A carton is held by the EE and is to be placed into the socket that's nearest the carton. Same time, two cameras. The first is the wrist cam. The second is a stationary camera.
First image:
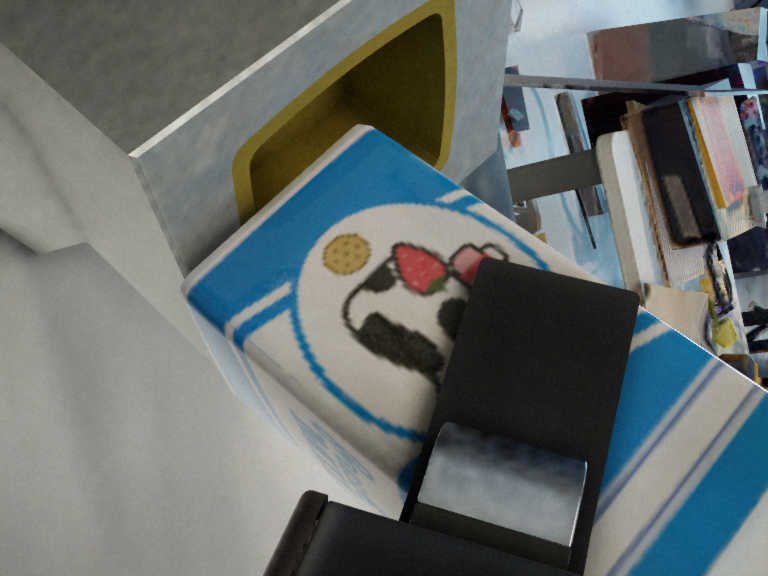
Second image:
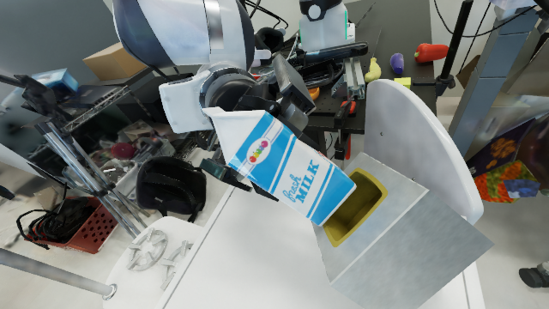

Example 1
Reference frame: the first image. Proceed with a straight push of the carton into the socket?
No. Swing the carton's rear end 3° toward the bottom of the picture, pivoting on its leading end. Move the carton 20.0 mm toward the top of the picture and 1.3 mm further from the camera. Then slide it straight in.
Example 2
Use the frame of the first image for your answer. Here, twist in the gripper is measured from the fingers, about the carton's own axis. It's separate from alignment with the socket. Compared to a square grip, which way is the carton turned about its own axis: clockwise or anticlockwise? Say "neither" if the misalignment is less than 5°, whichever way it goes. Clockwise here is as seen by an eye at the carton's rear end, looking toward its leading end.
neither
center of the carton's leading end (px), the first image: [289, 260]
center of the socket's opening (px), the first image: [358, 161]
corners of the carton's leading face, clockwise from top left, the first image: [169, 283], [359, 112], [376, 244], [227, 389]
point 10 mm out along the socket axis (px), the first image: [401, 194]
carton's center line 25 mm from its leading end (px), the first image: [403, 349]
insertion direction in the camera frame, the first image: [-0.71, -0.59, 0.38]
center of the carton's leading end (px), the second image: [330, 195]
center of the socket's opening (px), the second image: [347, 202]
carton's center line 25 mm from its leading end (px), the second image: [305, 176]
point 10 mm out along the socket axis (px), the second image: [335, 194]
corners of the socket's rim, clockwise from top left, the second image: [356, 168], [387, 193], [334, 246], [319, 209]
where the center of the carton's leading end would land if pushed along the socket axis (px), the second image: [332, 197]
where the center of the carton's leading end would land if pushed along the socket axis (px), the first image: [279, 252]
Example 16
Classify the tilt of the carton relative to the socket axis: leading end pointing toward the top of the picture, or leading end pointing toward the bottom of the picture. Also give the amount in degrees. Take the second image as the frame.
0°
